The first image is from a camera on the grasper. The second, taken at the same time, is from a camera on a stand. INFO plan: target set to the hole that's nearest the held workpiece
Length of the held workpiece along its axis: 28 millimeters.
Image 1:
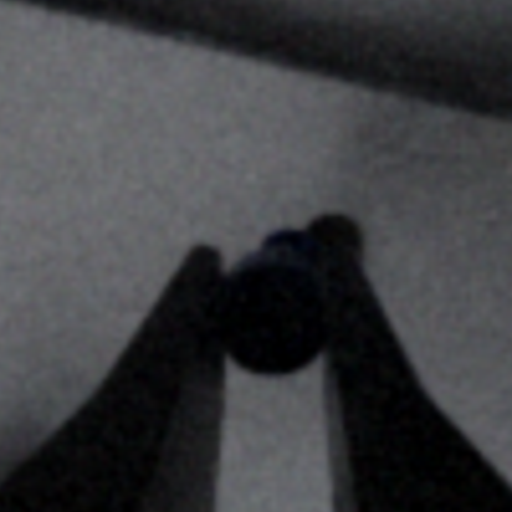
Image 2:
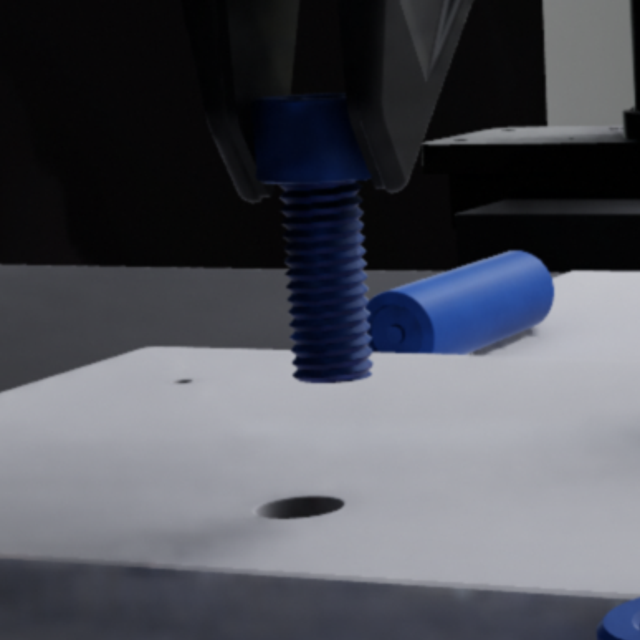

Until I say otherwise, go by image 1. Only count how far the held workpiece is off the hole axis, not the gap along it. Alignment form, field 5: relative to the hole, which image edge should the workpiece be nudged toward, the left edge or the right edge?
Right edge

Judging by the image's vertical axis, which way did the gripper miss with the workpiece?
Up

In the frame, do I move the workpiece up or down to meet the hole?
down

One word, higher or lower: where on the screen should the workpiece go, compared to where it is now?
lower
